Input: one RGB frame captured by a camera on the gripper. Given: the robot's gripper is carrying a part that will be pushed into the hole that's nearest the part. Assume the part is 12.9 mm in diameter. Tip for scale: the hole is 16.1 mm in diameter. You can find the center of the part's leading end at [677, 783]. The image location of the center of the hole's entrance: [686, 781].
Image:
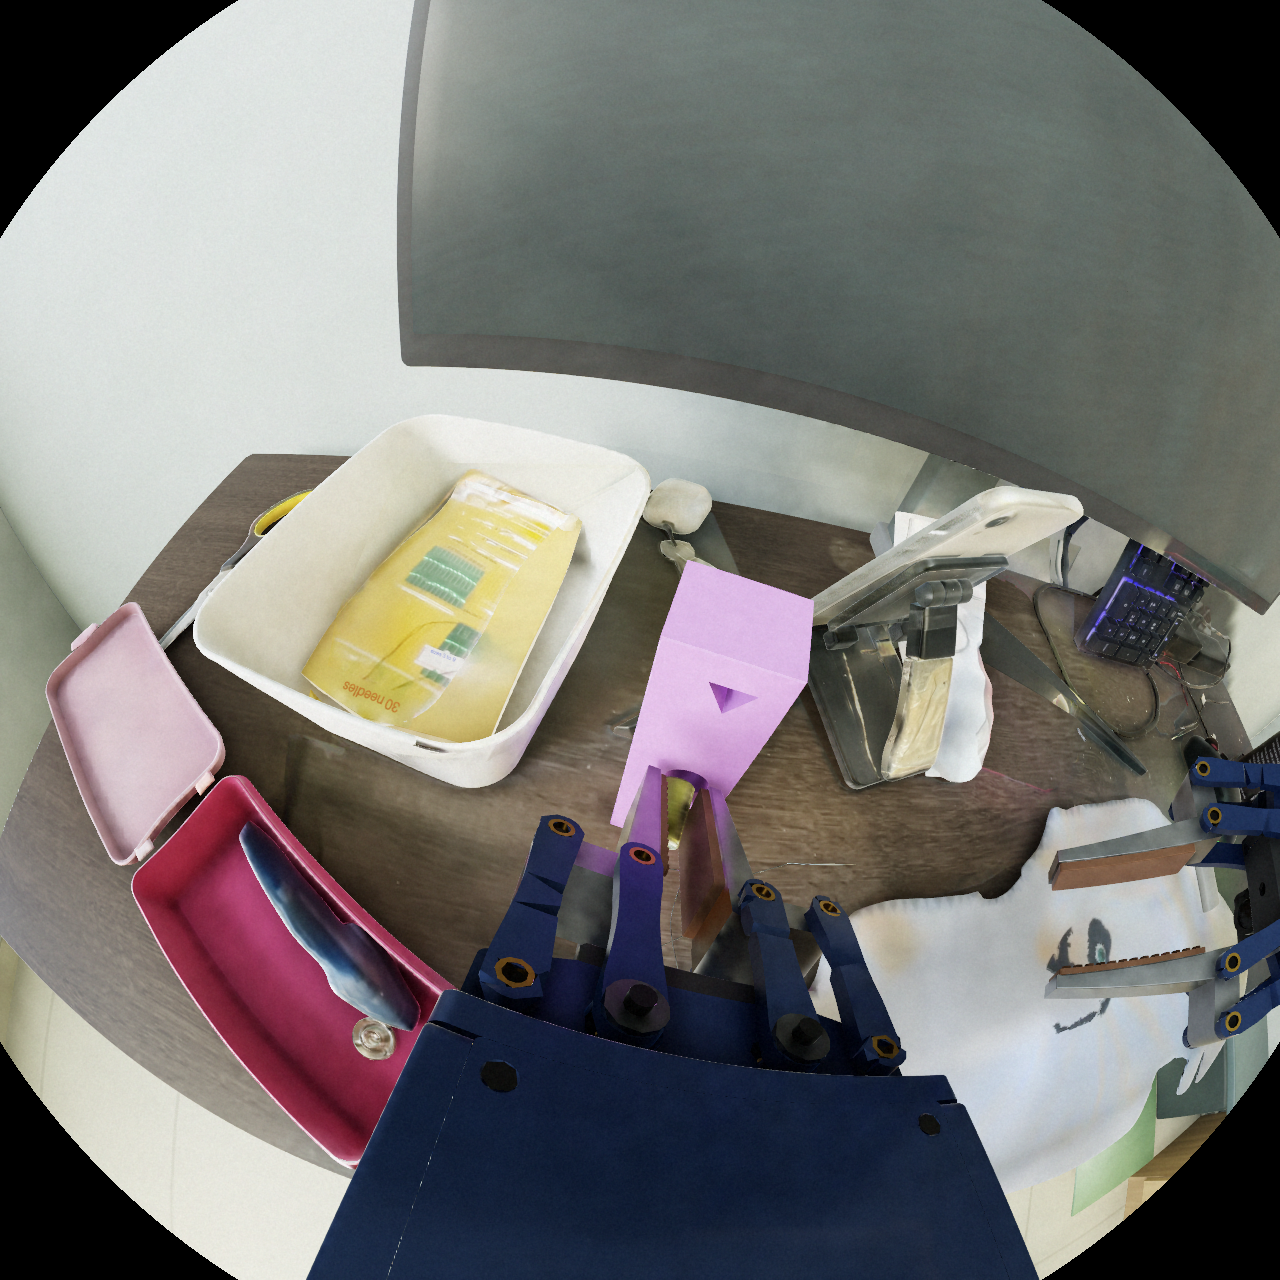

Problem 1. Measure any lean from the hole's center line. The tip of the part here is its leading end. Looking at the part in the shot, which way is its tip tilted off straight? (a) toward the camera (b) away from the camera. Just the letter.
a

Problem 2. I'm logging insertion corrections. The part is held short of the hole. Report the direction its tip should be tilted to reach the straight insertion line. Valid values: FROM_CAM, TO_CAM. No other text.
FROM_CAM
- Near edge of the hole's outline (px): [689, 771]
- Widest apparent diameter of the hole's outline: 46 px
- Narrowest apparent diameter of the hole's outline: 20 px
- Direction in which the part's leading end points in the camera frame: [0.28, -0.79, 0.55]
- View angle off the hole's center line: 64°
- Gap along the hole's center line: 1.7 mm
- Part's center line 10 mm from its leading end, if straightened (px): [670, 808]
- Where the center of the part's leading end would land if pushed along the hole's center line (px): [678, 778]
